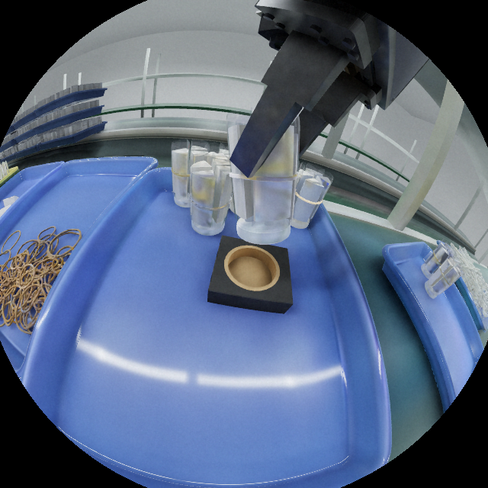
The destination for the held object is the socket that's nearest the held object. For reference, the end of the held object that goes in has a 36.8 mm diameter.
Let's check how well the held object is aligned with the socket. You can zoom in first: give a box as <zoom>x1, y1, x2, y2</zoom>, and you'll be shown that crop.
<zoom>170, 110, 390, 330</zoom>
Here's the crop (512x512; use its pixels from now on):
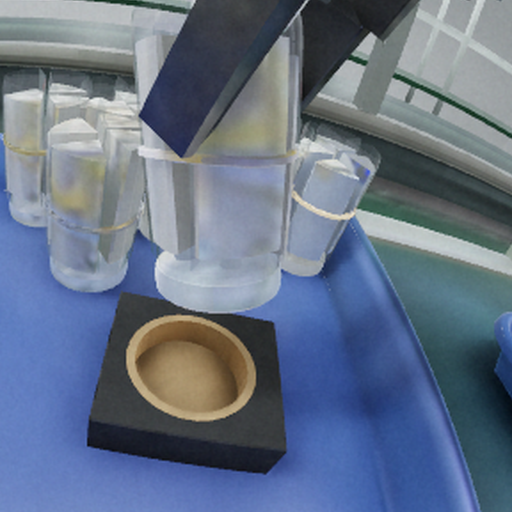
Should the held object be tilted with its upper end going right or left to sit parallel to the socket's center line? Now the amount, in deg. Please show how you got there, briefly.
Lower end at [218, 285]
30 mm back along its center line: [218, 185]
If it were straight, that would be at [248, 198]
The difference has a component of 33.4 px left
At about 3.82 px/mm, that's 33.4 / 3.82 = 8.7 mm
Its upper end leans asin(8.7 / 30) = 17° that way, so its lower end points right
Answer: right, 17 deg
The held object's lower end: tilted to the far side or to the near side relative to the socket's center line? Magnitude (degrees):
near side, 11 deg
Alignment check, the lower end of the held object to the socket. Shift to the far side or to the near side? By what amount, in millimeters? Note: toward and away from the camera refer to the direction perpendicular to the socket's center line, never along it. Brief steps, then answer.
Lower end at [218, 285], socket at [192, 363]
Gap along the axis ≈ 33.1 mm
Pushed straight in, it lands at [193, 354]
Its miss has a component of 7.7 px to the far side
Scale that way ≈ 2.16 px/mm
Offset = 7.7 / 2.16 = 3.6 mm
Answer: near side, 3.6 mm
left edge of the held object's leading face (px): [159, 280]
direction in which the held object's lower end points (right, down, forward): [0.04, 0.87, 0.49]
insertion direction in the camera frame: [-0.19, 0.70, 0.69]
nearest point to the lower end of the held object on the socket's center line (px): [218, 293]
